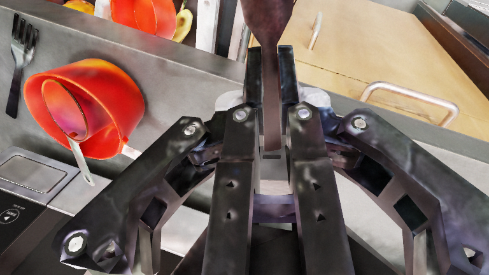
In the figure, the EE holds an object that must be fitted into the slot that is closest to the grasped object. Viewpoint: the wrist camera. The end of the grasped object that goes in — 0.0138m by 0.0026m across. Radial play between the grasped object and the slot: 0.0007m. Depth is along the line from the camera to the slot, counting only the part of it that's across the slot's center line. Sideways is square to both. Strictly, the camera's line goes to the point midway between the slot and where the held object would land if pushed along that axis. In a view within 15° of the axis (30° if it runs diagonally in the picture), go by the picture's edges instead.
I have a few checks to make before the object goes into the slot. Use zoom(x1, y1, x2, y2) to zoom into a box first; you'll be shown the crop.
zoom(220, 90, 320, 190)
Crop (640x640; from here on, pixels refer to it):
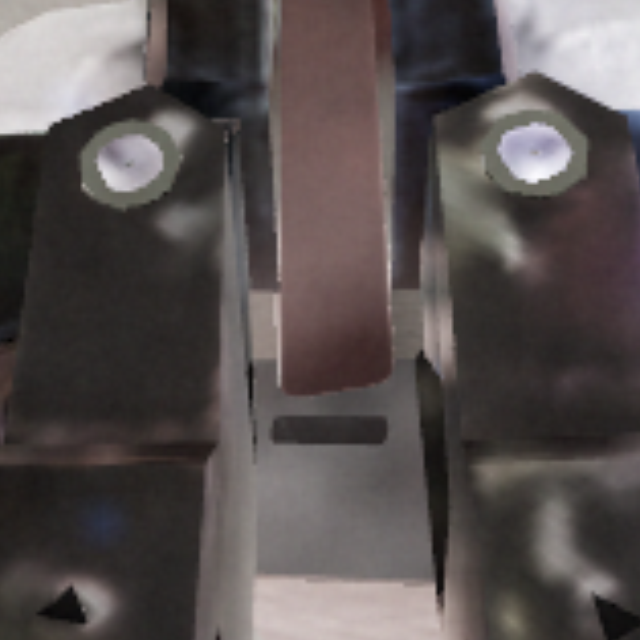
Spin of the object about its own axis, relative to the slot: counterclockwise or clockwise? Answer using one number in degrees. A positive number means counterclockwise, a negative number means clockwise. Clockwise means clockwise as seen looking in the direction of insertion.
16
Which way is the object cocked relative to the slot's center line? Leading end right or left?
Left
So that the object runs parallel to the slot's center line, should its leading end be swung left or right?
Right
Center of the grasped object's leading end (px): (336, 385)
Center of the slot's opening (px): (328, 430)
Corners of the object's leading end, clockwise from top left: (281, 384), (386, 367), (390, 386), (285, 403)
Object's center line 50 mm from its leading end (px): (326, 128)
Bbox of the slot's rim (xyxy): [269, 415, 389, 445]
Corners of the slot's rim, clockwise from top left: (273, 415), (389, 416), (386, 445), (269, 443)
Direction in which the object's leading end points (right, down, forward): [0.11, 0.53, 0.84]
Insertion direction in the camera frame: [0.31, 0.49, 0.81]
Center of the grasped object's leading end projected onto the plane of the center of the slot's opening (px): (355, 425)
